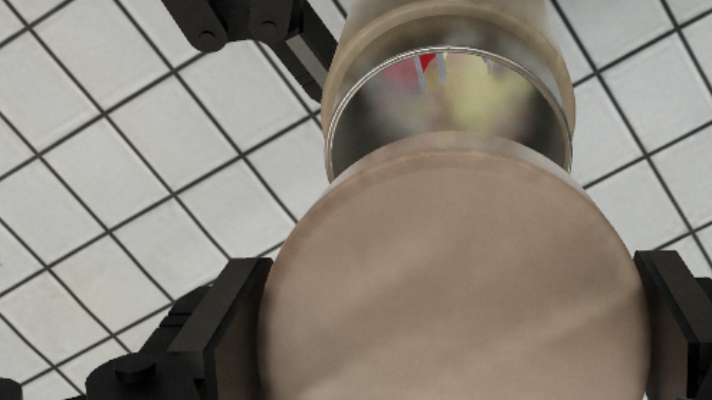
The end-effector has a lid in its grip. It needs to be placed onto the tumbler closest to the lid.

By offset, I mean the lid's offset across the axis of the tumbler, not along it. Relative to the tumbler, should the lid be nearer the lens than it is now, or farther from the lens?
Nearer
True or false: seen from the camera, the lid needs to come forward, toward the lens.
True
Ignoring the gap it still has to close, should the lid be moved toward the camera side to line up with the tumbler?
Yes
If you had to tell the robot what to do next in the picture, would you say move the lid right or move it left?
I'd say move it left.
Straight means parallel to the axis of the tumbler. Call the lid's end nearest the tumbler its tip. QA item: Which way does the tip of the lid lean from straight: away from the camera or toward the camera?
The tip leans 20° away from the camera.
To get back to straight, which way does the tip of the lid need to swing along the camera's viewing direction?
Toward the camera
